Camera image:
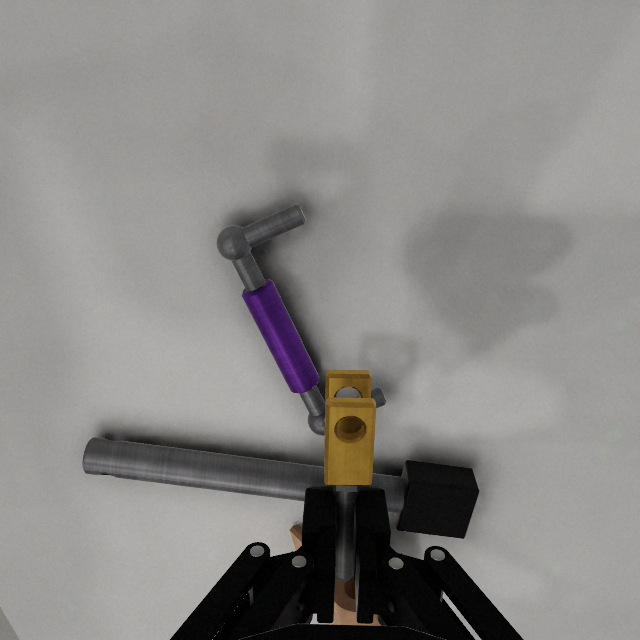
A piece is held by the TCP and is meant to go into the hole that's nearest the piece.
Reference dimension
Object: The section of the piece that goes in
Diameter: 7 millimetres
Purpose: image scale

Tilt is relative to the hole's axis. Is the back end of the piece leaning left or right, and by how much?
Right, 13°
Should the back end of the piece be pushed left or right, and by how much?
Left, 13°
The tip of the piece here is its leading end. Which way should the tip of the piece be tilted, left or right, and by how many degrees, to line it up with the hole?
Right, 13 degrees
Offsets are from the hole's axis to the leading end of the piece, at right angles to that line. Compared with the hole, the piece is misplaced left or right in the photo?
Left
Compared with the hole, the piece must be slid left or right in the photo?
Right
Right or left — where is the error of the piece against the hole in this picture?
Left
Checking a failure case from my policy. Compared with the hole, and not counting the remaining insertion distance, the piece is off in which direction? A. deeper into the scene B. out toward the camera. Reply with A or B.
B
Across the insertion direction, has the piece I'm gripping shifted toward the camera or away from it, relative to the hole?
It has shifted toward the camera.
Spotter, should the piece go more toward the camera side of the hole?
No
